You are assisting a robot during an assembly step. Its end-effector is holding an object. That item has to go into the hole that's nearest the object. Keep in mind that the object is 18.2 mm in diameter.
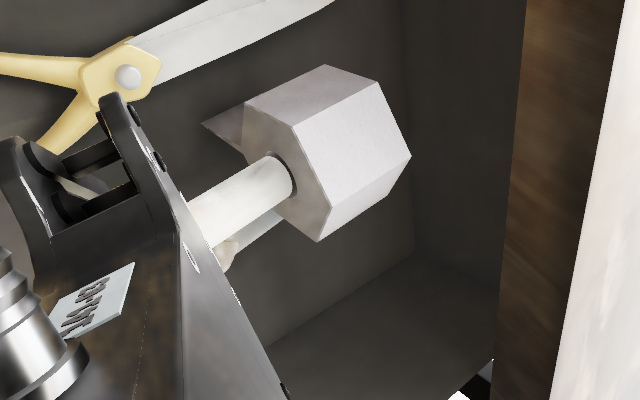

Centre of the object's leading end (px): [276, 176]
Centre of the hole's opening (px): [280, 175]
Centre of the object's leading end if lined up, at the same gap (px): [277, 177]
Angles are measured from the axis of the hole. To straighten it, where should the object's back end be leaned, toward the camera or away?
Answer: It should be leaned away from the camera.
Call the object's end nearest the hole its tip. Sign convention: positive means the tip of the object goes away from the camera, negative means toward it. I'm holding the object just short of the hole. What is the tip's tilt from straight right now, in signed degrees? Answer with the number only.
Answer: 10
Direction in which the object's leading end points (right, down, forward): [0.67, -0.48, 0.57]
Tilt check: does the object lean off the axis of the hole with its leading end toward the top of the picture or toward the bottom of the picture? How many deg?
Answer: Up, 2°
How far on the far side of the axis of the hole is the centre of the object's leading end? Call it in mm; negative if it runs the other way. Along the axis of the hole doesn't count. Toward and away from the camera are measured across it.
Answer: 0.8
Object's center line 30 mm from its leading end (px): [217, 214]
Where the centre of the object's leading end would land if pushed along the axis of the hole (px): [279, 174]
